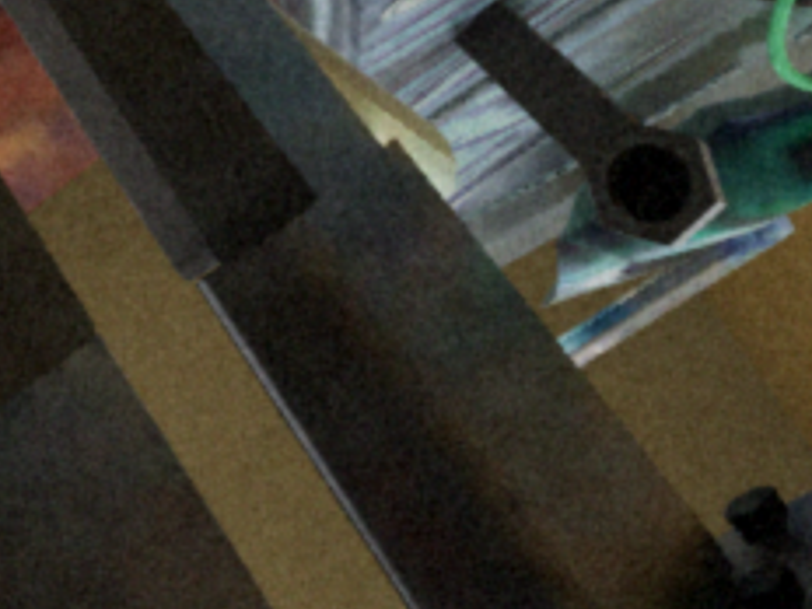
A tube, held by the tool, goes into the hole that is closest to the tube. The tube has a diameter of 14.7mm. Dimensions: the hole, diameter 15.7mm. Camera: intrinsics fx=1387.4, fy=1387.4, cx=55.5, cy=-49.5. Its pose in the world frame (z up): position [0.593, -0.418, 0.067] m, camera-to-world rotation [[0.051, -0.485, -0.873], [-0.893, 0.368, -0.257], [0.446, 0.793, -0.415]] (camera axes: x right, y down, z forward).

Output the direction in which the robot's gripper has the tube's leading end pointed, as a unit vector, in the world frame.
[-0.74, -0.57, 0.35]
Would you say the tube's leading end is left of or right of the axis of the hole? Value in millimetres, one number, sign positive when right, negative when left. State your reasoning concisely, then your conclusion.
Leading end at x=401, y=178, hole at x=648, y=182
Gap along the axis ≈ 135.1 mm
Pushed straight in, it lands at x=577, y=202
Its miss has a component of 72.3 px left
Scale that way ≈ 5.23 px/mm
Offset = 72.3 / 5.23 = 13.8 mm
Answer: -13.8
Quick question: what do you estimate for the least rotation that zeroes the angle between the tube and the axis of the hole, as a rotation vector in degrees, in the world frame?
[12, -17, -2]
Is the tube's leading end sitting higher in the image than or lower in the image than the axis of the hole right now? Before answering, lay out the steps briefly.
Leading end at x=401, y=178, hole at x=648, y=182
Gap along the axis ≈ 135.1 mm
Pushed straight in, it lands at x=577, y=202
Its miss has a component of 18.7 px down in the image
Scale that way ≈ 4.99 px/mm
Offset = 18.7 / 4.99 = 3.7 mm
Answer: lower
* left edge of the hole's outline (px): x=606, y=183
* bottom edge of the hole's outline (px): x=651, y=223
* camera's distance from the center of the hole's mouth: 30.8 cm
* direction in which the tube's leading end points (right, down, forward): [0.63, 0.43, 0.65]
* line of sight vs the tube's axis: 33°
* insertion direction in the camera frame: [0.48, 0.18, 0.86]
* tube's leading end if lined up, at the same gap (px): x=516, y=143
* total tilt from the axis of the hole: 21°
